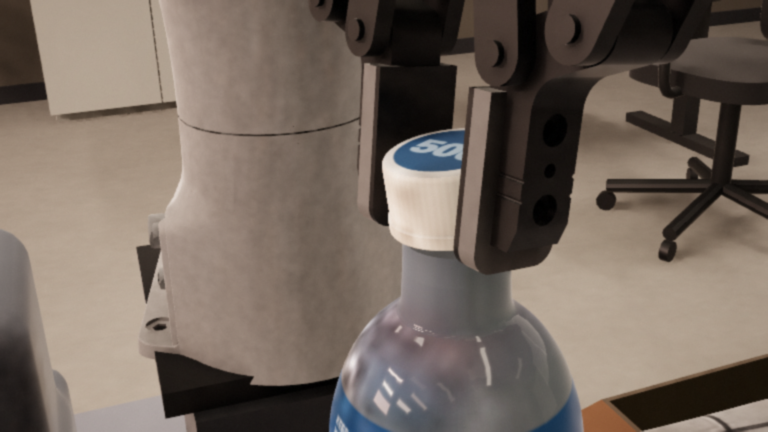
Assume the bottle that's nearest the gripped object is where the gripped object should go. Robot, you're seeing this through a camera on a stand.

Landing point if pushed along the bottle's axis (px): (457, 234)
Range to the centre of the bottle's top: 20.0 cm
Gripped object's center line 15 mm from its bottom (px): (450, 158)
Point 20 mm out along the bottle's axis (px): (457, 152)
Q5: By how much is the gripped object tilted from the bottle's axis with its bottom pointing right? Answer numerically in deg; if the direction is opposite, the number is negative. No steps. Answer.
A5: 7
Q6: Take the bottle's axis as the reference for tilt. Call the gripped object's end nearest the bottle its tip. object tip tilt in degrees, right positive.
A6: 7
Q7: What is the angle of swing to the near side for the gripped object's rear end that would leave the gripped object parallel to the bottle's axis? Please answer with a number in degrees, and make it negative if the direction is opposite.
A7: -2
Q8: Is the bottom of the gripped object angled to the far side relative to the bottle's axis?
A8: Yes
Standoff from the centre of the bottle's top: 3.7 mm
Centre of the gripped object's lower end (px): (457, 219)
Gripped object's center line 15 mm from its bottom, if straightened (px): (458, 157)
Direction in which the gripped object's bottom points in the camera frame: [0.15, 0.90, 0.40]
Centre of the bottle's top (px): (456, 235)
